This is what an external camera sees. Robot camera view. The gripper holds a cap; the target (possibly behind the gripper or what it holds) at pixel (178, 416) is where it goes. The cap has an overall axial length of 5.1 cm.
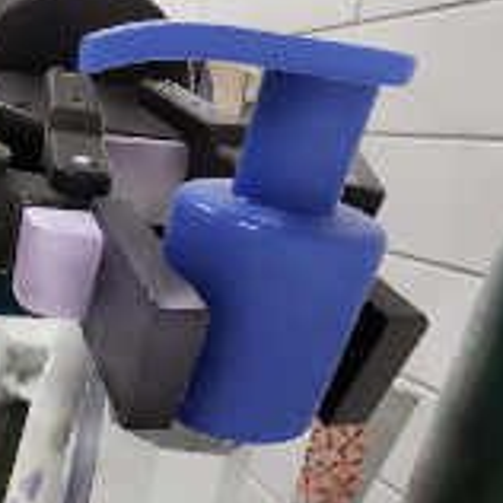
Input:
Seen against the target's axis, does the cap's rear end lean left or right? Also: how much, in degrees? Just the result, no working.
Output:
4 deg right
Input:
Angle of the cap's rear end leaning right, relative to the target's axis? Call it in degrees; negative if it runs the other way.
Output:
4
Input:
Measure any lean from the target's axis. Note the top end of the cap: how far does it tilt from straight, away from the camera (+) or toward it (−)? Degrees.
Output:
-9°
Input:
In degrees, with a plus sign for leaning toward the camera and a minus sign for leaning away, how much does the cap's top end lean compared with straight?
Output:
+9°
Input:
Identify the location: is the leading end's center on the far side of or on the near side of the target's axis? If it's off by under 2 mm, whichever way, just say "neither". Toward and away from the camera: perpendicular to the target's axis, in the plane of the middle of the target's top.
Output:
far side
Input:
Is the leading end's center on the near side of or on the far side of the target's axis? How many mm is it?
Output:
4.9 mm to the far side
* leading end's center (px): [220, 387]
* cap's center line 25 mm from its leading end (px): [266, 245]
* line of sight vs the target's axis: 66 deg
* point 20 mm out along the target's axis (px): [203, 300]
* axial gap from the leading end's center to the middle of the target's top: 4.8 mm
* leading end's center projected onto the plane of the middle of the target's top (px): [214, 413]
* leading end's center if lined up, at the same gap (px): [184, 390]
